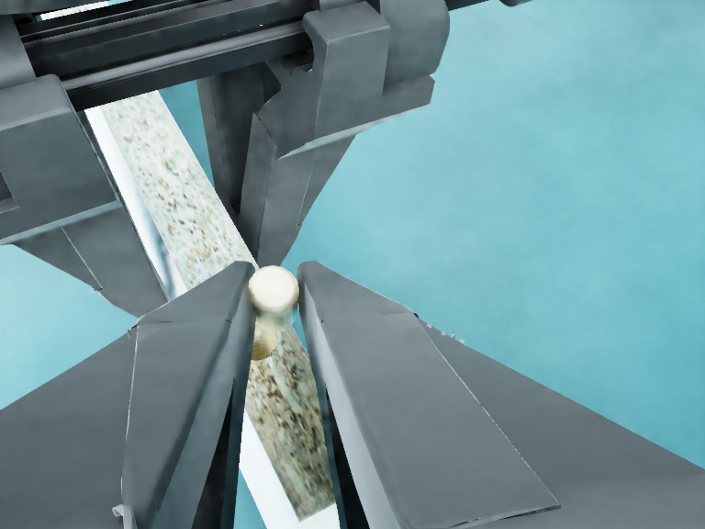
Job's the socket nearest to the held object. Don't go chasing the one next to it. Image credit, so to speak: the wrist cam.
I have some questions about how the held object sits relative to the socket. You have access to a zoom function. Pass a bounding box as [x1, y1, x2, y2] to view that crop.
[170, 150, 440, 420]
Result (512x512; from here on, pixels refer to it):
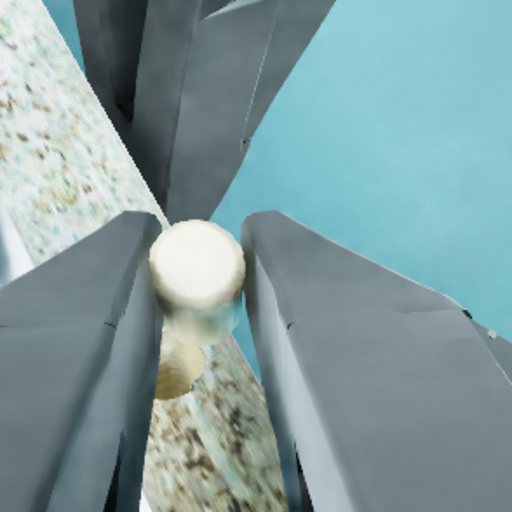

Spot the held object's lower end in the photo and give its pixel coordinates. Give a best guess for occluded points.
(200, 311)

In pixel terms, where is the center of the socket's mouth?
(166, 364)

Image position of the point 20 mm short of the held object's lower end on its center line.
(197, 271)

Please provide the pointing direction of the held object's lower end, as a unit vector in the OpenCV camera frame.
[-0.10, 0.24, 0.97]

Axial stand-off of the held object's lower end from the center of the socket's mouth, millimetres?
9 mm

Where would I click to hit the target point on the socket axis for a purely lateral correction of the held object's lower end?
(162, 317)

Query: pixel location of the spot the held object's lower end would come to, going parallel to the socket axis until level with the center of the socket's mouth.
(201, 357)

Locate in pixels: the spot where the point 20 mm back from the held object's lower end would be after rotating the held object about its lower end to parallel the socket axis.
(194, 182)

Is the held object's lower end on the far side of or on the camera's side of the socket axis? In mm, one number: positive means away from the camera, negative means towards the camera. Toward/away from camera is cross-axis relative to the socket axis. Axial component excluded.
0

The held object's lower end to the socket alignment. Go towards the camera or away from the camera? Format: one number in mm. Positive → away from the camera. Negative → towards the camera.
0

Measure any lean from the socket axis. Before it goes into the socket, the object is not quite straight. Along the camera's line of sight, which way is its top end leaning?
Toward the camera

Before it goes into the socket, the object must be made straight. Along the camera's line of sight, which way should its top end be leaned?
Away from the camera

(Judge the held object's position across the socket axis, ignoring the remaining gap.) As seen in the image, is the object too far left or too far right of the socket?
Too far right

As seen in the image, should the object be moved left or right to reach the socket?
Left

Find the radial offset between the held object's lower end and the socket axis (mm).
4 mm

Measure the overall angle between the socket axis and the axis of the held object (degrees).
24 degrees
